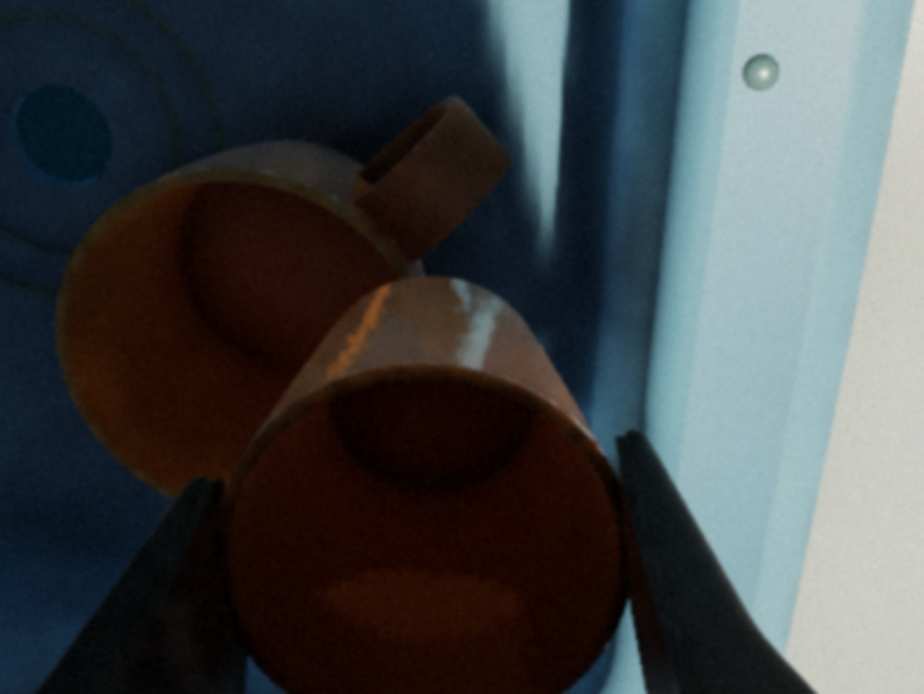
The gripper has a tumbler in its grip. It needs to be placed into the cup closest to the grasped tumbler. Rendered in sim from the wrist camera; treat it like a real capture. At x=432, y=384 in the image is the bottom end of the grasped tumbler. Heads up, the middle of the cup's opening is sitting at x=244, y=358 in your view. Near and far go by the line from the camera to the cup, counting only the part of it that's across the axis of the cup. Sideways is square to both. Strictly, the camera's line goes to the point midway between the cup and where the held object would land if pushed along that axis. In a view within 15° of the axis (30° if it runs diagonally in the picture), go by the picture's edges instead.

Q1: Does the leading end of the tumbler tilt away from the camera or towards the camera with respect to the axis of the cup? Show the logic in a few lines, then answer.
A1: Leading end at x=432, y=384
50 mm back along its center line: x=424, y=554
If it were straight, that would be at x=385, y=601
The difference has a component of 55.6 px towards the camera
At about 8.33 px/mm, that's 55.6 / 8.33 = 6.7 mm
Its tail end leans asin(6.7 / 50) = 8° that way, so its leading end points away from the camera
=> away
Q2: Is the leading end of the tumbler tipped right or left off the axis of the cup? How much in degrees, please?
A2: 2° left
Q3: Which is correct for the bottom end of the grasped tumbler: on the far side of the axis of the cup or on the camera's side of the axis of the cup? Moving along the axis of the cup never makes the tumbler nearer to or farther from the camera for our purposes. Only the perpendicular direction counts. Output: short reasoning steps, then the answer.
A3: Leading end at x=432, y=384, cup at x=244, y=358
Gap along the axis ≈ 22.8 mm
Pushed straight in, it lands at x=446, y=317
Its miss has a component of 110.1 px towards the camera
Scale that way ≈ 6.02 px/mm
Offset = 110.1 / 6.02 = 18.3 mm
=> camera's side
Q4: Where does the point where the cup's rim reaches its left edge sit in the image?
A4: x=68, y=293
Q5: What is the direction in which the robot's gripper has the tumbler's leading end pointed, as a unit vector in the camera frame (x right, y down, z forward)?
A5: [-0.02, -0.40, 0.92]
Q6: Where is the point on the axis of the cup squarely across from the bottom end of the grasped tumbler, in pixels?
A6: x=209, y=428
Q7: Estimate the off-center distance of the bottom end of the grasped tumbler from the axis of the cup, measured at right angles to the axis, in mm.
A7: 31.8
